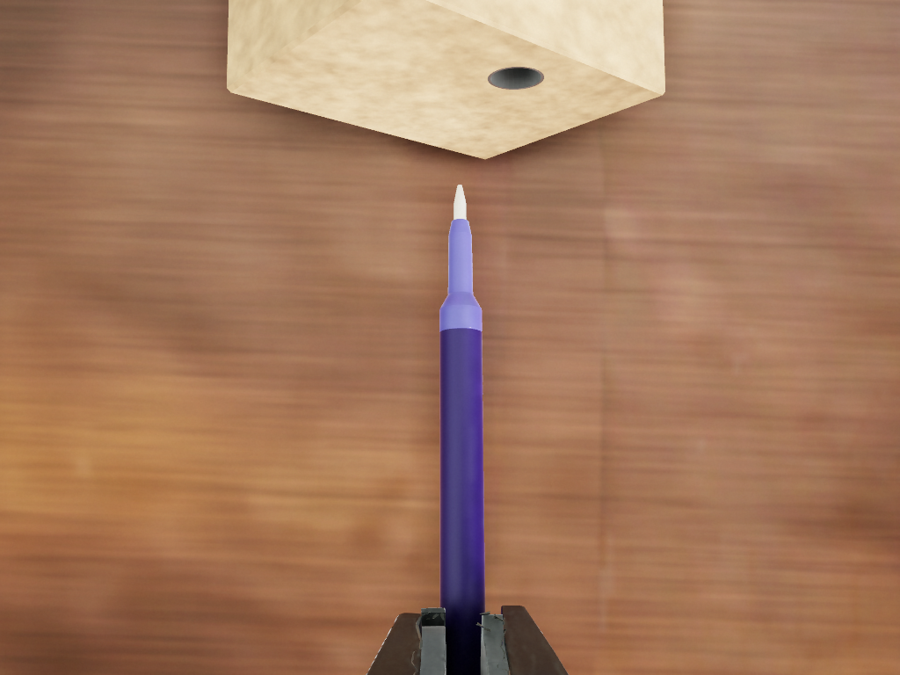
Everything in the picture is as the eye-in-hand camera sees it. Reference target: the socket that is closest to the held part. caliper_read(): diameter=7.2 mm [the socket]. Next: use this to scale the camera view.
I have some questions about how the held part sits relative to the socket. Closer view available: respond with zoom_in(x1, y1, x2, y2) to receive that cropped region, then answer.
zoom_in(130, 0, 620, 490)
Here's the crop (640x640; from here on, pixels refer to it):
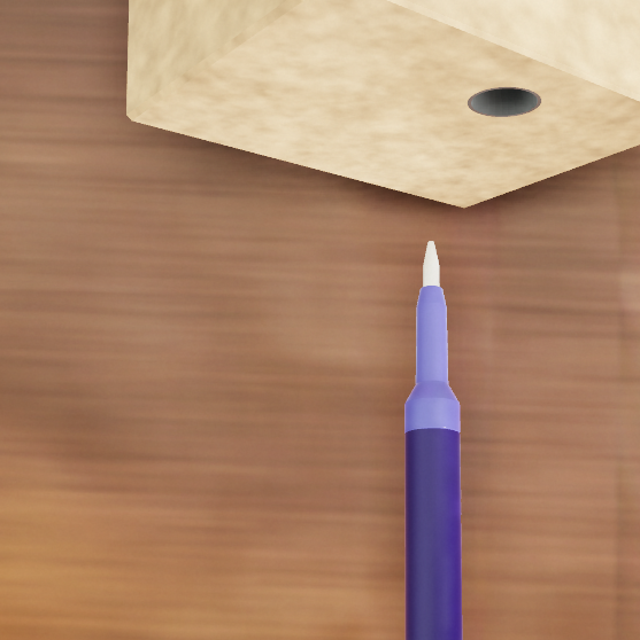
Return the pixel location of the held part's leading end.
(431, 242)
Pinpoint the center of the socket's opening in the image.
(504, 102)
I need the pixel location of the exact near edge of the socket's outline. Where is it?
(505, 88)
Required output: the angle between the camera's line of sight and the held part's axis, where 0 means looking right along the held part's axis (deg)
67°
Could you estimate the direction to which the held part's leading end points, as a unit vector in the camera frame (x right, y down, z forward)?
[0.00, -0.97, 0.22]
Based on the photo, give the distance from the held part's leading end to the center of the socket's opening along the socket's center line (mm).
17.1 mm
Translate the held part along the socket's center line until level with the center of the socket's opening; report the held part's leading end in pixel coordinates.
(430, 79)
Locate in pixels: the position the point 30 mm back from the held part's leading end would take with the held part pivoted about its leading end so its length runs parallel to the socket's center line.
(432, 539)
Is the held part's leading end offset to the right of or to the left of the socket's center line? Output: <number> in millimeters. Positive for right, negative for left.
-7.8
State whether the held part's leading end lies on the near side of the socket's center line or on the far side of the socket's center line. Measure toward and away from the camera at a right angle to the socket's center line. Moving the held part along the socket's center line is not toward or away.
near side
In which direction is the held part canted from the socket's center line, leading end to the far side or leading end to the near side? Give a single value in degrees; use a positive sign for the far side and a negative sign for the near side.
+7
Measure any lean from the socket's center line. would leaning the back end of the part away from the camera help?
yes
